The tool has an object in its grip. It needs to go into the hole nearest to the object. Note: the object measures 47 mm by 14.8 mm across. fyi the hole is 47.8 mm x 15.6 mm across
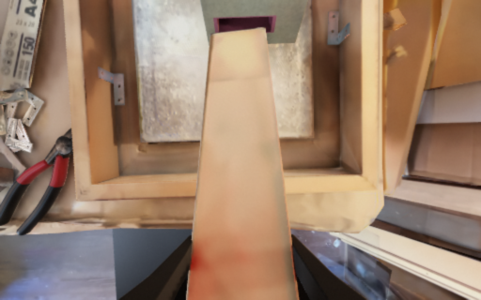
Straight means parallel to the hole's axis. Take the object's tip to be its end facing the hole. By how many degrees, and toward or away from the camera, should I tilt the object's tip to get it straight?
15 degrees, toward the camera.
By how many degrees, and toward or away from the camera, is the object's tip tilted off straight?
15 degrees, away from the camera.
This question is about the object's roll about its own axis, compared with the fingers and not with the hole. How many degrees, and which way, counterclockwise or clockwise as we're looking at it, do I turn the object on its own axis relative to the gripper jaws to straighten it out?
5 degrees clockwise
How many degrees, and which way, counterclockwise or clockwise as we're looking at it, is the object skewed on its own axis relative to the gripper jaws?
5 degrees counterclockwise
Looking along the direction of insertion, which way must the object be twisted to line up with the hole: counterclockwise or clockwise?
clockwise
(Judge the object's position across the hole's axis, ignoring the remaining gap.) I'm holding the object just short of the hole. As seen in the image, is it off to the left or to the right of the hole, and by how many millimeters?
To the left, 6.3 mm
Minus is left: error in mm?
-6.3 mm
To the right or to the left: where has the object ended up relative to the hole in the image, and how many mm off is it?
To the left, 6.3 mm
